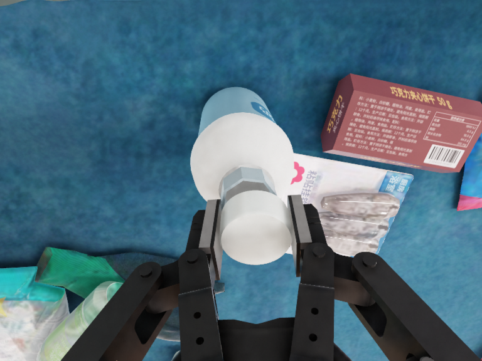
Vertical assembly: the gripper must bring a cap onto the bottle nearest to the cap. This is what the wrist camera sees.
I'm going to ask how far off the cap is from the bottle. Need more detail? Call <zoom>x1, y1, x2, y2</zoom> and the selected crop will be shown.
<zoom>200, 140, 330, 270</zoom>
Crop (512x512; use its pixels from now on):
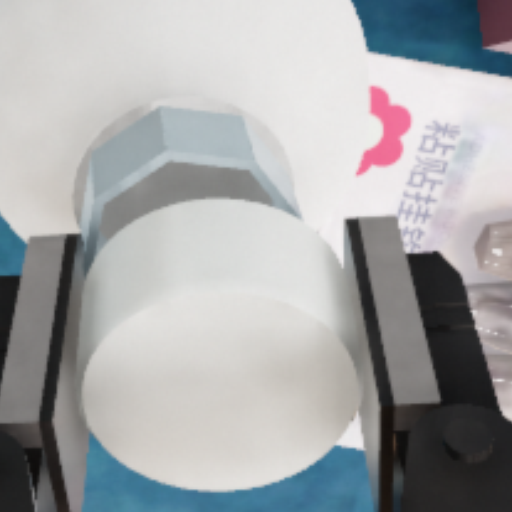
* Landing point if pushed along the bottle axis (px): (213, 294)
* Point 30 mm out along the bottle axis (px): (214, 386)
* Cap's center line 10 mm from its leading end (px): (218, 357)
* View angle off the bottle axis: 32 deg
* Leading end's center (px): (215, 306)
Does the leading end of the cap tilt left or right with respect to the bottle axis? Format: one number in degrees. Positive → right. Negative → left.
5
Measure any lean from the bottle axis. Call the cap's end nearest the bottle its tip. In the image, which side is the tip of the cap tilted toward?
Right
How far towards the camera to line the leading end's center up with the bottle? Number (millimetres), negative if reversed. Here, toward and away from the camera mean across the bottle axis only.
7.8
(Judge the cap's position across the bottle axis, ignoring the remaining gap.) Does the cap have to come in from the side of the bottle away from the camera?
Yes
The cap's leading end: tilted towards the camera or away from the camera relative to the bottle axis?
Towards
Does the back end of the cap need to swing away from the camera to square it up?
No
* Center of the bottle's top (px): (191, 249)
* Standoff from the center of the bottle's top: 2.9 mm
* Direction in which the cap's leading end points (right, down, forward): [0.00, -0.56, 0.83]
